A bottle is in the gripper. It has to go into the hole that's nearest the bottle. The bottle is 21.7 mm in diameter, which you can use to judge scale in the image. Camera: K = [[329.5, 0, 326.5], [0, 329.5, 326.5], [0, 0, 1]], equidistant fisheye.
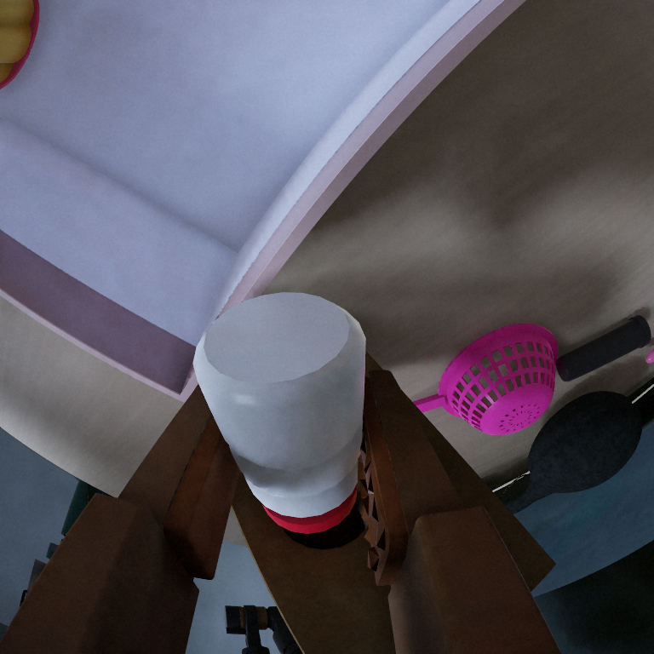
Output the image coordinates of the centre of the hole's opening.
(323, 502)
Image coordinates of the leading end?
(309, 491)
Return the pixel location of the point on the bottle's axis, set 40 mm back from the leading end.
(279, 354)
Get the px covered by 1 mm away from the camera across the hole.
3.6
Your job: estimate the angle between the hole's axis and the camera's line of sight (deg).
21 degrees
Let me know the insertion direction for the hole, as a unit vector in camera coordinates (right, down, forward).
[0.00, 0.78, 0.63]
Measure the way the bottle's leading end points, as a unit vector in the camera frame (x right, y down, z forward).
[0.05, 0.80, 0.59]
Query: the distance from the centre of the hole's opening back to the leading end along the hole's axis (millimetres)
10.6 mm
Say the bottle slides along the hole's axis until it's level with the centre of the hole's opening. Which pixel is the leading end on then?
(311, 507)
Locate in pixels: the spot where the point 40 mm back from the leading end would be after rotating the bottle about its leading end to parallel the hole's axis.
(294, 363)
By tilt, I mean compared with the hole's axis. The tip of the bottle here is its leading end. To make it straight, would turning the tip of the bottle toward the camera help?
No
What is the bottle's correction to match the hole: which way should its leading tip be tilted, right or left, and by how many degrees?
Left, 3 degrees
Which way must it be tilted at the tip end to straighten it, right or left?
left
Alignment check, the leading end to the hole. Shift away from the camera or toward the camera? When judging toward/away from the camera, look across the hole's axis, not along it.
Away
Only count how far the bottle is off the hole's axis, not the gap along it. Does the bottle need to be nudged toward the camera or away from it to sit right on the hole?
Away from it
